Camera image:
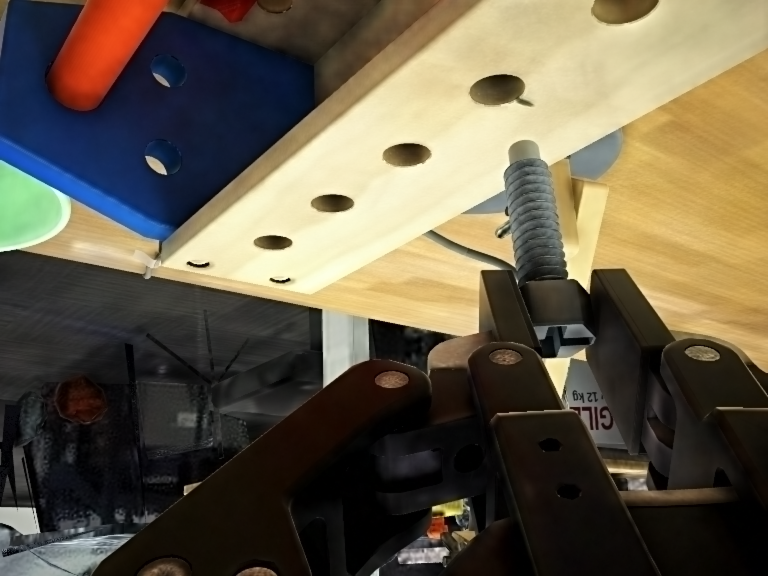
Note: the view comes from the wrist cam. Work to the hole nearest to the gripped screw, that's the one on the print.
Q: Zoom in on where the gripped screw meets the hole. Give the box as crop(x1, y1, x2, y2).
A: crop(320, 0, 690, 370)
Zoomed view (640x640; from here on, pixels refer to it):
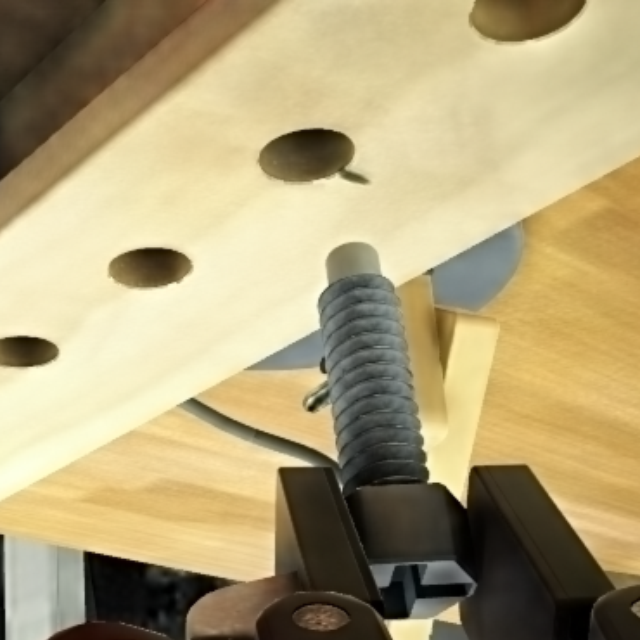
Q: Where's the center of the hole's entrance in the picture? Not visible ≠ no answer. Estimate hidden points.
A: [306, 157]
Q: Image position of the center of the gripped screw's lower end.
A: [351, 256]
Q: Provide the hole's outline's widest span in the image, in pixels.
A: 97 px
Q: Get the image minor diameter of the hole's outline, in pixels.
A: 53 px
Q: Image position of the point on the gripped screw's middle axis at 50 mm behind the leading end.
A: [400, 583]
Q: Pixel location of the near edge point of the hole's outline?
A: [303, 130]
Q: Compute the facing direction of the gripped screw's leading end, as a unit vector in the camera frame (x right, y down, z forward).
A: [-0.03, -0.87, 0.49]
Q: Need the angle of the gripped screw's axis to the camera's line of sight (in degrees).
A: 52°
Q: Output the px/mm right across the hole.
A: 6.8
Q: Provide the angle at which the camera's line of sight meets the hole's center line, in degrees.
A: 57°
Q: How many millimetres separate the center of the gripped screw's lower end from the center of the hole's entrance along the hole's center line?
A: 22.1 mm
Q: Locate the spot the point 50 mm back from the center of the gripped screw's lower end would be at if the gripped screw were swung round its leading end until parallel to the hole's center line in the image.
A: [388, 607]
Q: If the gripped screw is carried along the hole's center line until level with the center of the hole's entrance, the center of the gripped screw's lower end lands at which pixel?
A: [336, 120]
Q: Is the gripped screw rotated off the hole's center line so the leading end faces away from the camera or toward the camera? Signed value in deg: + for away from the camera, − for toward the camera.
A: 10
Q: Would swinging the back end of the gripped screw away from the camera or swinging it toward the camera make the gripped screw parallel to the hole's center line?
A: Away
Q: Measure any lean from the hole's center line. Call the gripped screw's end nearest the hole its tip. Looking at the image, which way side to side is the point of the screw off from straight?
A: Left
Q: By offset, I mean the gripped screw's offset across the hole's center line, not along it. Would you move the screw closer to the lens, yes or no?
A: No
